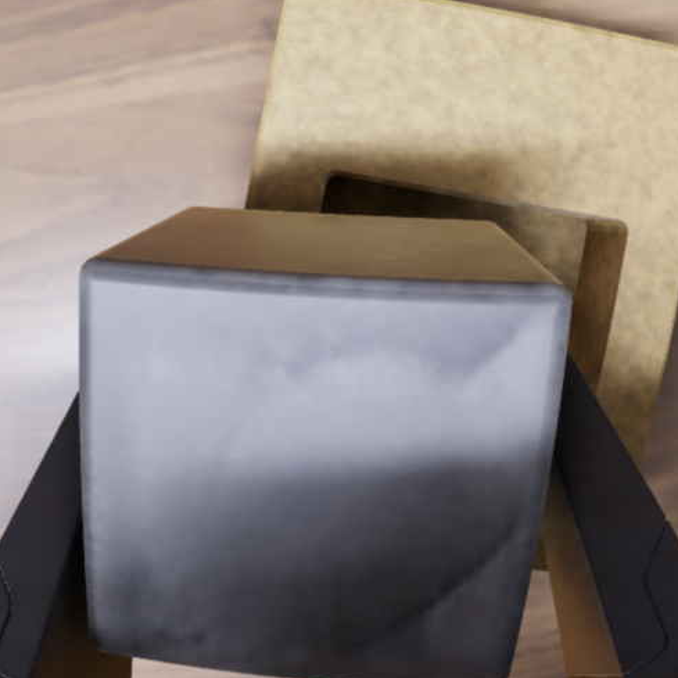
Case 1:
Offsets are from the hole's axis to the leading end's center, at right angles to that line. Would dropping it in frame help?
No
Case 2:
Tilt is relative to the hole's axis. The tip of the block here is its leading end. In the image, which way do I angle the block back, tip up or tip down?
Tip down
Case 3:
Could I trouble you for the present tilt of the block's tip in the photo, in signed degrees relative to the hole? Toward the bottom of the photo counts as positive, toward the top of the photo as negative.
-7°
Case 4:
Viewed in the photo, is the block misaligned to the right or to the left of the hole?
Left
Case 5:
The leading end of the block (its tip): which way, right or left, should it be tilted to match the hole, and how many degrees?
Left, 2°
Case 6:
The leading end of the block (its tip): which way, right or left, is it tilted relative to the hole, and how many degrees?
Right, 2°
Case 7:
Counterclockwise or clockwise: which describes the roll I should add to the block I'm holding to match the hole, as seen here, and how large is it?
Clockwise, 8°.
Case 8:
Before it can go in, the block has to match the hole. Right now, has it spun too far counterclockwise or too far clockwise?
counterclockwise
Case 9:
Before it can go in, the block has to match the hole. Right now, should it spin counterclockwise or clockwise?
clockwise
